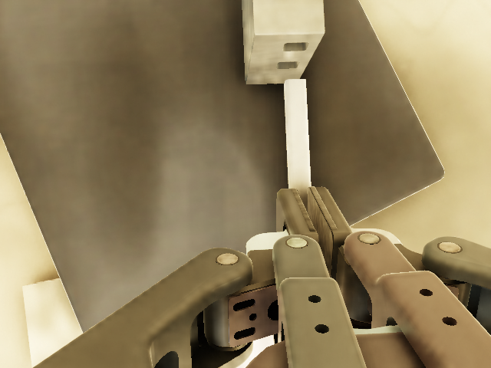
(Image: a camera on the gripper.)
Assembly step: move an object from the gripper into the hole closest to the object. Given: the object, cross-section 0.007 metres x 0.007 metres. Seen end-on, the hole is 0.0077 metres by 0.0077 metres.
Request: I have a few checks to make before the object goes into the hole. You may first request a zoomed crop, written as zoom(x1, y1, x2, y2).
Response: zoom(230, 20, 350, 140)
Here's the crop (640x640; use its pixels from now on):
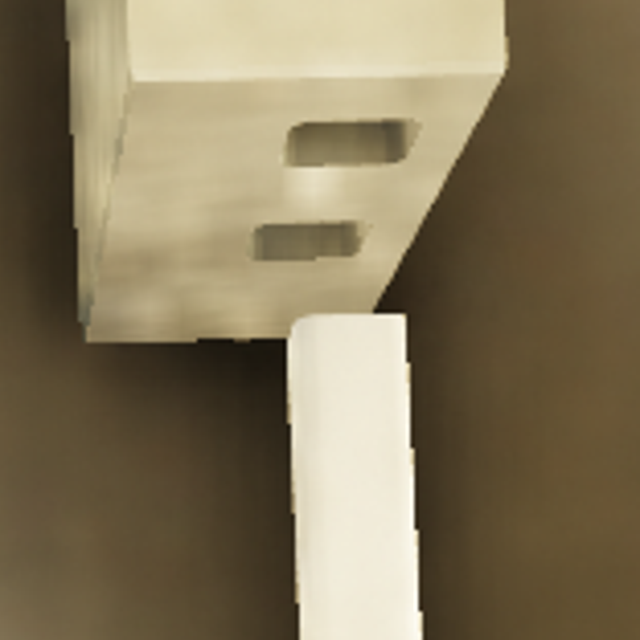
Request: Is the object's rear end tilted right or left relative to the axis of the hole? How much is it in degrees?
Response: 0°
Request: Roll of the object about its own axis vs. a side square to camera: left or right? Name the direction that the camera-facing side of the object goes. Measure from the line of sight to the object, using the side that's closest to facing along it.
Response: right
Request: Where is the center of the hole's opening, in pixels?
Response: (307, 241)
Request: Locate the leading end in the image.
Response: (344, 330)
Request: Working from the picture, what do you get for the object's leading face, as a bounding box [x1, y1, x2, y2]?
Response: [284, 313, 407, 347]
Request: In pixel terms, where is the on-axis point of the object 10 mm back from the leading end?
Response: (352, 480)
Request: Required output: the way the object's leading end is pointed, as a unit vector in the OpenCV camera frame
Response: [-0.04, -1.00, 0.09]
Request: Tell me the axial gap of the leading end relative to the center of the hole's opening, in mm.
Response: 6.1
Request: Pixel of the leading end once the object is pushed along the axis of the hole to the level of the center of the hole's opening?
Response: (340, 239)
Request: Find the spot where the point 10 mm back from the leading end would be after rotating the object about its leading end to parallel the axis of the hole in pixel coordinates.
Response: (352, 480)
